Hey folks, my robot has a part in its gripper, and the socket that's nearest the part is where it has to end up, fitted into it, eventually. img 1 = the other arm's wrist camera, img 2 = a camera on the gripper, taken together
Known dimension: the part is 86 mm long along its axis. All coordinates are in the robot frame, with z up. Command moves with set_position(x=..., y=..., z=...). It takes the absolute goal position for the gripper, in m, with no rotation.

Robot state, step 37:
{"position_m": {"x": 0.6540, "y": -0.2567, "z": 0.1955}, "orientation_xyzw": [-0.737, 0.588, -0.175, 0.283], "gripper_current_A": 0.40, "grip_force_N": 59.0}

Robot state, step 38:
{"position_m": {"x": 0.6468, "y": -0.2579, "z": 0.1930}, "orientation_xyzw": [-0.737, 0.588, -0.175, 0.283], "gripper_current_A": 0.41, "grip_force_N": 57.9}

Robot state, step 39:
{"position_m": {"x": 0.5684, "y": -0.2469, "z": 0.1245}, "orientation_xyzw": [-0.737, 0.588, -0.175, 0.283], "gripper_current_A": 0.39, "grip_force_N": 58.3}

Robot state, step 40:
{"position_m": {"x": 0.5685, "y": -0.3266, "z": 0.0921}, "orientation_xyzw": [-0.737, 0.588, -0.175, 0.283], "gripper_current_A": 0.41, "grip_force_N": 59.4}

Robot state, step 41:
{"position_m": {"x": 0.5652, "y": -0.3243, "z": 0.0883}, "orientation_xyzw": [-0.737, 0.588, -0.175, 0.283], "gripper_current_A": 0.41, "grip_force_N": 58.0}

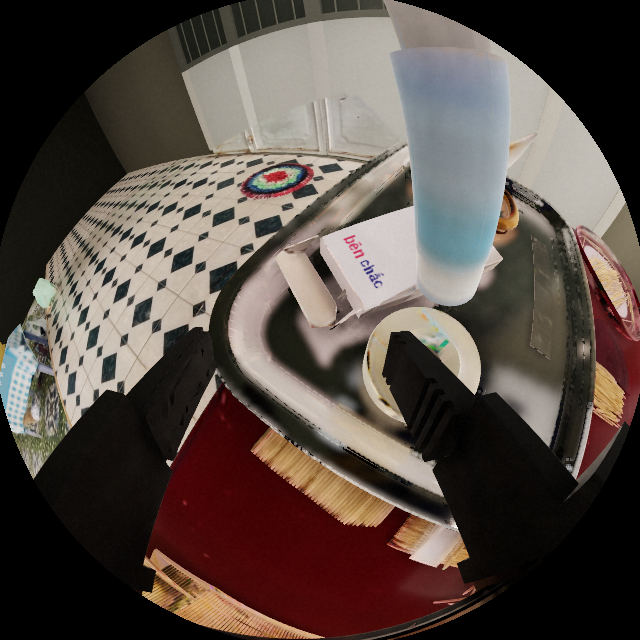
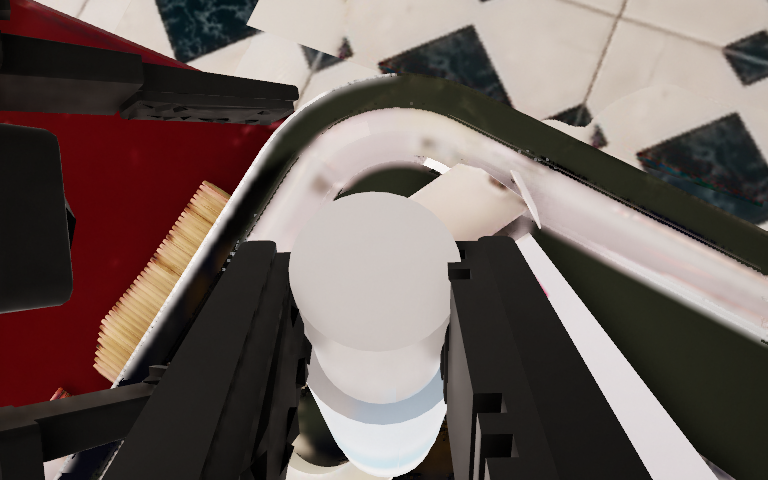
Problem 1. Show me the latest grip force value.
58.0 N
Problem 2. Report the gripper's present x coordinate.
0.5652
